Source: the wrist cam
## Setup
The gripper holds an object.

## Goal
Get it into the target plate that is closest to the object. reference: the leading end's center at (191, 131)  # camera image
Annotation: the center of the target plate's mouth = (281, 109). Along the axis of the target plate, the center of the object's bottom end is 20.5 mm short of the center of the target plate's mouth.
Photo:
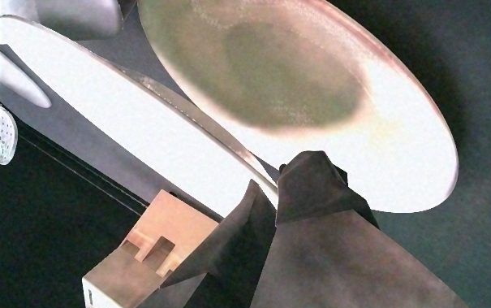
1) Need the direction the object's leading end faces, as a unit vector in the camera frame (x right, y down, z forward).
[0.56, -0.80, 0.23]

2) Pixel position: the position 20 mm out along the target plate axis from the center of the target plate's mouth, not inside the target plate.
(241, 165)

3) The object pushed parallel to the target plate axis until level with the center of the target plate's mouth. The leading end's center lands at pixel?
(235, 73)

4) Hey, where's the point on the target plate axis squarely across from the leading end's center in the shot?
(240, 167)

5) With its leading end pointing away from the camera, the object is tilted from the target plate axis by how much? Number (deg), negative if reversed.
-4

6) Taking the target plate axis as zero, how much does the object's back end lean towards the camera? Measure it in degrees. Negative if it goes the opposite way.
-4

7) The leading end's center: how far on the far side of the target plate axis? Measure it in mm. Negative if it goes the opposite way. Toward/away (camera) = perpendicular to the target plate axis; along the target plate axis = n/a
-0.3

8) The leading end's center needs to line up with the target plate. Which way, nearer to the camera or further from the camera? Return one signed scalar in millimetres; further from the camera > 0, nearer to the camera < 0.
+0.3
